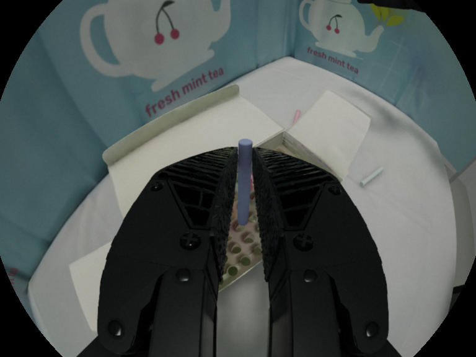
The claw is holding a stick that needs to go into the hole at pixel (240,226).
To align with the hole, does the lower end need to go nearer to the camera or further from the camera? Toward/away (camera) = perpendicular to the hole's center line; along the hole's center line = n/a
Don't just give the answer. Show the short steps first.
Lower end at [242, 221], hole at [240, 226]
Gap along the axis ≈ 2.2 mm
Pushed straight in, it lands at [242, 222]
Its miss has a component of 4.3 px further from the camera
Scale that way ≈ 1.15 px/mm
Offset = 4.3 / 1.15 = 3.7 mm
Answer: nearer

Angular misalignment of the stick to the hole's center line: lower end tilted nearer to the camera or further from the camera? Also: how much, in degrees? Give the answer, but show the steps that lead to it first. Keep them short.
Lower end at [242, 221]
50 mm back along its center line: [244, 171]
If it were straight, that would be at [243, 193]
The difference has a component of 24.3 px further from the camera
At about 1.47 px/mm, that's 24.3 / 1.47 = 16.5 mm
Its top leans asin(16.5 / 50) = 19° that way, so its lower end points nearer to the camera
Answer: nearer, 19°

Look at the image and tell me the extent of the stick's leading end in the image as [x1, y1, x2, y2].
[237, 217, 248, 225]

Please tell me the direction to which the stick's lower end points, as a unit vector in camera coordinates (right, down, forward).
[0.00, 0.78, 0.62]

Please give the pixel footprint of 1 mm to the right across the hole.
1.2

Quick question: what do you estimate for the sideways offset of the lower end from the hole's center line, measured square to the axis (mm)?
4.4 mm
